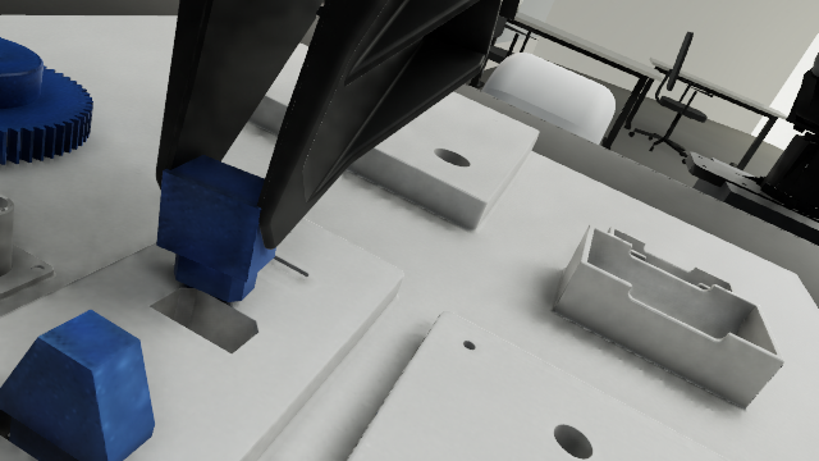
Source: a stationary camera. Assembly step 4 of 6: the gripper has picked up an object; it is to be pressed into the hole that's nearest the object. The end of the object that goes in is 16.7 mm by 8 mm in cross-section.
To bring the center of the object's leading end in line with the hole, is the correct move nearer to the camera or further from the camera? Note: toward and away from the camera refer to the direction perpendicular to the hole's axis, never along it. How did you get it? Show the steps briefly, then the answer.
Leading end at (211, 282), hole at (209, 316)
Gap along the axis ≈ 1.6 mm
Pushed straight in, it lands at (210, 288)
Its miss has a component of 27.5 px further from the camera
Scale that way ≈ 2.96 px/mm
Offset = 27.5 / 2.96 = 9.3 mm
=> Nearer
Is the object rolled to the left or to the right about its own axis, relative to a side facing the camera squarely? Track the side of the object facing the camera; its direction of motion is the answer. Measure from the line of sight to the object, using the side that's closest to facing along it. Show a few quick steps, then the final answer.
Across its leading end, its midline runs from (178, 268) to (245, 297)
Square to the camera, that would run from (171, 278) to (250, 286)
So it's rolled about 27° to the left
=> Left
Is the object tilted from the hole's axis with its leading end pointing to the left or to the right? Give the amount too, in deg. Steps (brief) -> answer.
Leading end at (211, 282)
20 mm back along its center line: (223, 204)
If it were straight, that would be at (230, 205)
The difference has a component of 6.5 px to the left
At about 5.16 px/mm, that's 6.5 / 5.16 = 1.3 mm
Its back end leans asin(1.3 / 20) = 4° that way, so its leading end points to the right
=> Right, 4°
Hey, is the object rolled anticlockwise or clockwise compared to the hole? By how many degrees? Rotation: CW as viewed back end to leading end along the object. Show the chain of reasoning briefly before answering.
Across its leading end, its midline runs from (178, 268) to (245, 297)
Matched to the hole, that would run from (180, 266) to (243, 298)
So it's rolled about 5° anticlockwise
=> Anticlockwise, 5°
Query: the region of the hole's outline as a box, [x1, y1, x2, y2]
[151, 287, 257, 352]
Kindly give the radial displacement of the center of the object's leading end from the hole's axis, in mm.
9.3 mm
